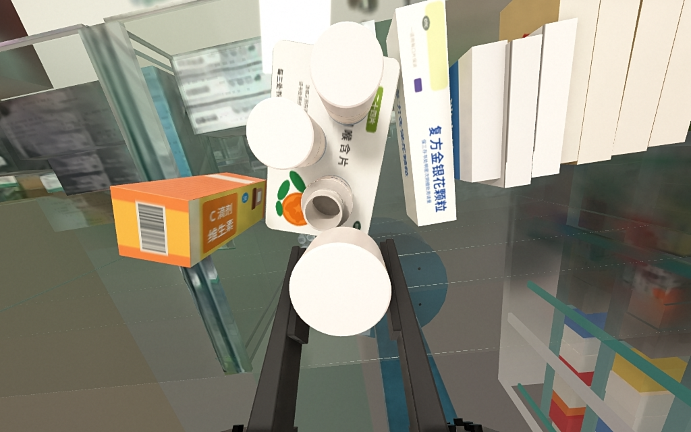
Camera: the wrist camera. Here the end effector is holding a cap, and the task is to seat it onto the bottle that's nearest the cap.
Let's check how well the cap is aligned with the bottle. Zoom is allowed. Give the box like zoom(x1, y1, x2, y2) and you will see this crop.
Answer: zoom(210, 170, 410, 370)
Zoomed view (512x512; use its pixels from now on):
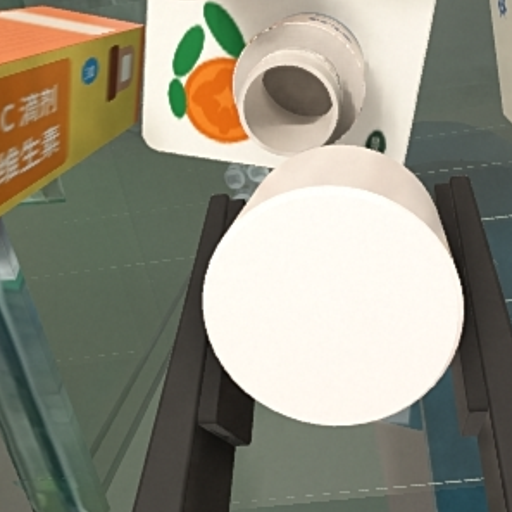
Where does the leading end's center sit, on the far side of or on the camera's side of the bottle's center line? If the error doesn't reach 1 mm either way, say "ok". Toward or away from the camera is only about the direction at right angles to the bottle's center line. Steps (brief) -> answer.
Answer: Leading end at x=341, y=241, bottle at x=288, y=109
Gap along the axis ≈ 35.6 mm
Pushed straight on, it lands at x=346, y=174
Its miss has a component of 48.4 px away from the camera
Scale that way ≈ 3.59 px/mm
Offset = 48.4 / 3.59 = 13.5 mm
=> Far side
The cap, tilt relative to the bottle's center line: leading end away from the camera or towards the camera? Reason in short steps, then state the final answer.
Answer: If it were straight, the cap would be seen about 29° from end-on
It's seen about 24° from end-on
Its back end leans 29 - 24 = 5° towards the camera, so its leading end points away from the camera
=> Away
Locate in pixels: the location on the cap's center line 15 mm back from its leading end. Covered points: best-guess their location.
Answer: x=336, y=277
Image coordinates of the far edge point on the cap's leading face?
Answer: x=317, y=328
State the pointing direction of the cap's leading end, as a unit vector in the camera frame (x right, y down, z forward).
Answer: [0.05, -0.19, 0.98]
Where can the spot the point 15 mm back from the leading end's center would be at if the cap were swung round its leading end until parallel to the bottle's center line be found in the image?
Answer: x=338, y=284
